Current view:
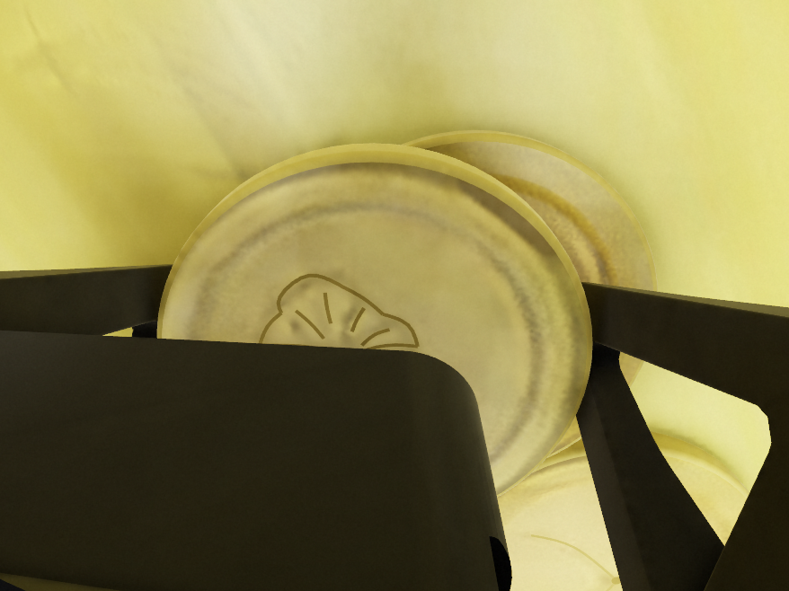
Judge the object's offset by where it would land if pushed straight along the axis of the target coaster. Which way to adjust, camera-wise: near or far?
Far.
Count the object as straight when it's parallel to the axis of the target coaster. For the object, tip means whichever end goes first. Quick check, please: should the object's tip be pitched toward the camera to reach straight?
No
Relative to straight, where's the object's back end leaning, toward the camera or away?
It's leaning away from the camera.
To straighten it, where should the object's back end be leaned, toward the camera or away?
It should be leaned toward the camera.
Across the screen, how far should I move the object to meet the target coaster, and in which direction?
19.6 mm to the right
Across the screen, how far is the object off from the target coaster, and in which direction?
19.6 mm to the left
